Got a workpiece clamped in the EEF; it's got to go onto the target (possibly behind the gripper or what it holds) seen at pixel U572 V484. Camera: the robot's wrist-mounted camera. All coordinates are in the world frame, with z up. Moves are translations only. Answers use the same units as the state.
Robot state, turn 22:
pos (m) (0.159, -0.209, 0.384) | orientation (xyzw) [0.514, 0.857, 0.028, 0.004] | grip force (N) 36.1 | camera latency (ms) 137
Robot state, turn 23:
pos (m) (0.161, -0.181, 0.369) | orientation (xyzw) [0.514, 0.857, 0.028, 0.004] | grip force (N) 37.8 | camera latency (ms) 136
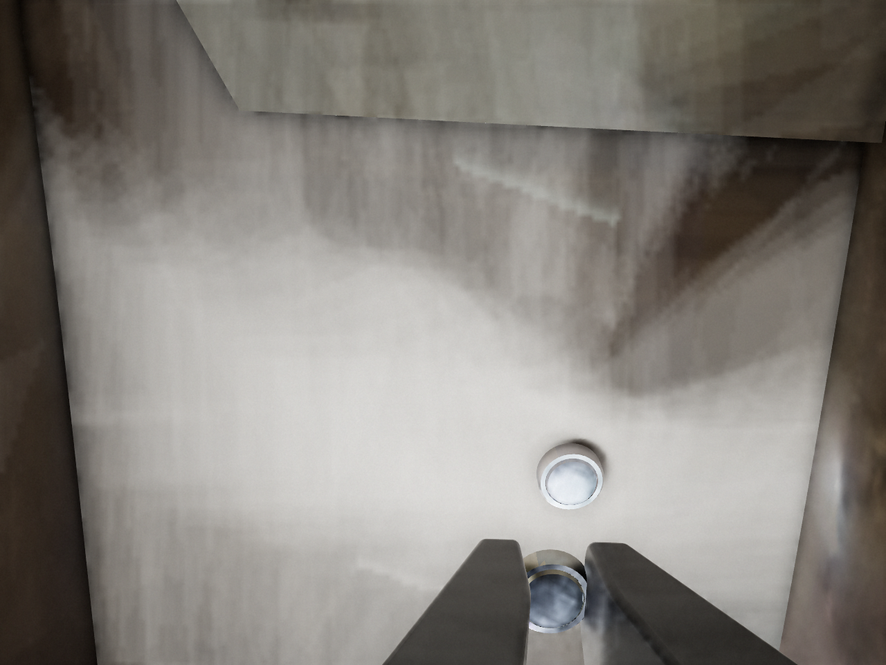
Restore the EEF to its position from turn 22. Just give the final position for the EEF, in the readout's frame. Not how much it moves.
(0.159, -0.209, 0.384)

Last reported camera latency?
136 ms

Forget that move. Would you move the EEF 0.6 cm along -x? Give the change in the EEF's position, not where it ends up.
(-0.006, 0.000, 0.000)
